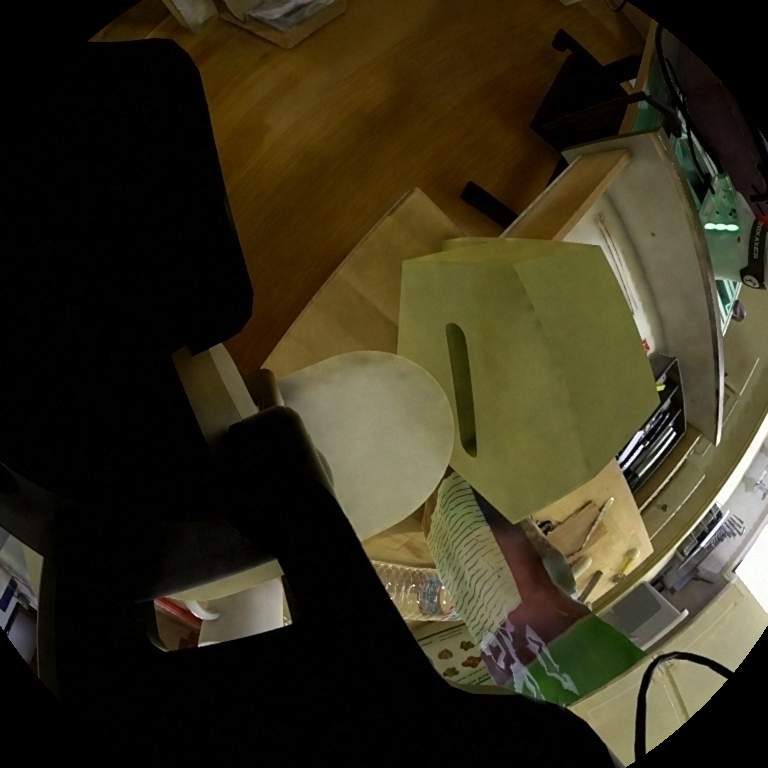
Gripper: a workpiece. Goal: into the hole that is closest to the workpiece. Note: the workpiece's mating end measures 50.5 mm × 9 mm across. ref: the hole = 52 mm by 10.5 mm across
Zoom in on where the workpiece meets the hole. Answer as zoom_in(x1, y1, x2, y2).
zoom_in(280, 210, 670, 600)
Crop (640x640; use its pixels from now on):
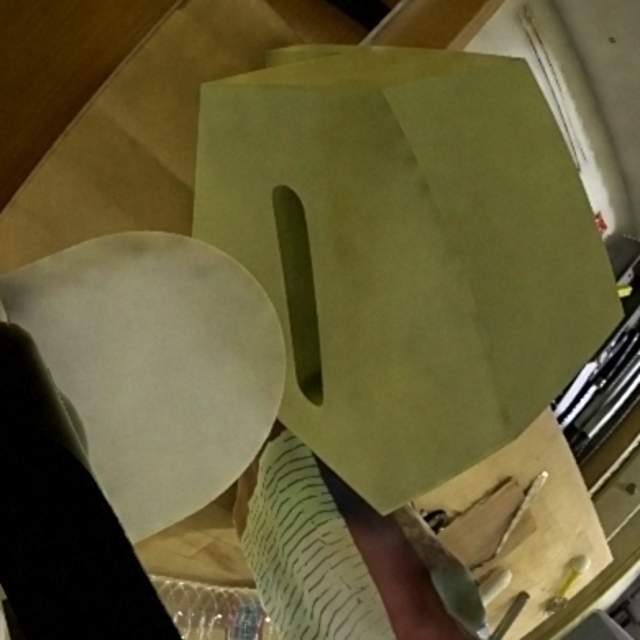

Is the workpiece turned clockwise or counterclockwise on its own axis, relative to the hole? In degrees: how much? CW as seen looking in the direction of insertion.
4° counterclockwise

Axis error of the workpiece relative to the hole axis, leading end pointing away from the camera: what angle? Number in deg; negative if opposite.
1

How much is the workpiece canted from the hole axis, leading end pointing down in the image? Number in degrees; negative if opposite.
-1

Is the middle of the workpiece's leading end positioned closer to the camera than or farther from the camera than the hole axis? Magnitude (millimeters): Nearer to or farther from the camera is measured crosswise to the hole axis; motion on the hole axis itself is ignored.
16.7 mm closer

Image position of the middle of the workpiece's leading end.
(278, 331)

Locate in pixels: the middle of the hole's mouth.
(301, 307)

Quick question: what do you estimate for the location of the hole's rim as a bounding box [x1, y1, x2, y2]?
[272, 185, 323, 405]

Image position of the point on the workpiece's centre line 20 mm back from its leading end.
(169, 387)

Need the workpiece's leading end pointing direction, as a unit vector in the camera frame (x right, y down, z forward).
[0.88, -0.39, 0.29]

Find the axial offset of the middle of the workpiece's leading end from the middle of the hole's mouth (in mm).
14.9

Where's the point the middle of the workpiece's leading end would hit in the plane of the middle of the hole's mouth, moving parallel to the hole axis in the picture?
(346, 296)
